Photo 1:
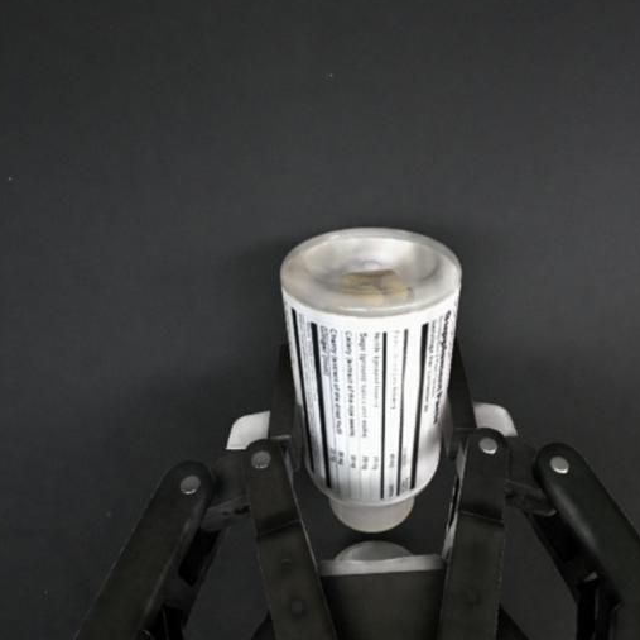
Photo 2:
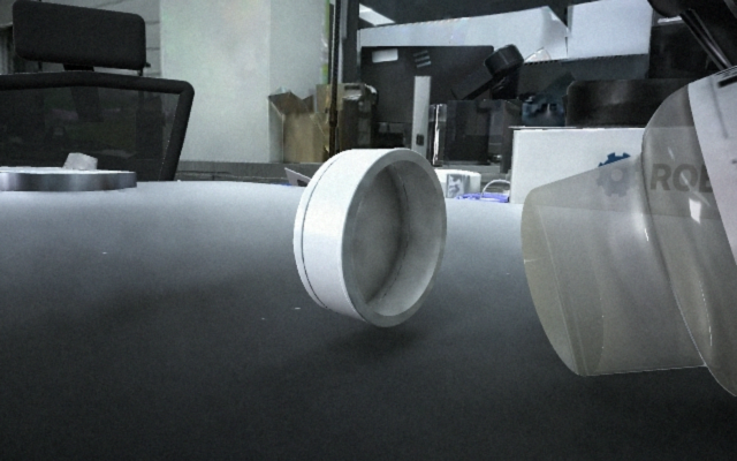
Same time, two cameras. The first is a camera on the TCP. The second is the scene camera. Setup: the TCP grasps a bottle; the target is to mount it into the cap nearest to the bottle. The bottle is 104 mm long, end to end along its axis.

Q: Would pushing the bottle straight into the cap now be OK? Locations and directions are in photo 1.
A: Not yet. Swing the bottle's rear end 21° farther from the camera, pivoting on its leading end. Shift the bottle 1.6 mm right and 3.2 mm closer to the camera. Then guide it straight in.
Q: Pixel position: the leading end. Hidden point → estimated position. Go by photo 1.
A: (371, 492)
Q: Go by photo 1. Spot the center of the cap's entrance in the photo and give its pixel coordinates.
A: (375, 572)
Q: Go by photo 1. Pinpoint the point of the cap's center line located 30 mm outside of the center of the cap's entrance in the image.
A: (375, 510)
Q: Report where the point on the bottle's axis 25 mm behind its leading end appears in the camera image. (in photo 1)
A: (371, 451)
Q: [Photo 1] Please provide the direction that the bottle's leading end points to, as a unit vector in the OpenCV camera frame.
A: [0.00, 0.82, 0.57]
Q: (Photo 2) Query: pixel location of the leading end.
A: (565, 277)
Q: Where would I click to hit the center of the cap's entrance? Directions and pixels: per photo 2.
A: (401, 238)
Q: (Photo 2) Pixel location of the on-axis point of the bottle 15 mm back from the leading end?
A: (654, 259)
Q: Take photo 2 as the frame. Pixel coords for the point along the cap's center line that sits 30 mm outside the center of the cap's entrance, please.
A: (532, 257)
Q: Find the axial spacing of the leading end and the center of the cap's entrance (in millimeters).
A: 35.9
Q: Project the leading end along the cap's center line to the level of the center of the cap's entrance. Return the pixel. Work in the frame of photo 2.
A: (404, 252)
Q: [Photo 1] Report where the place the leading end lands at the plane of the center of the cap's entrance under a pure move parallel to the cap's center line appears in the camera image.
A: (372, 567)
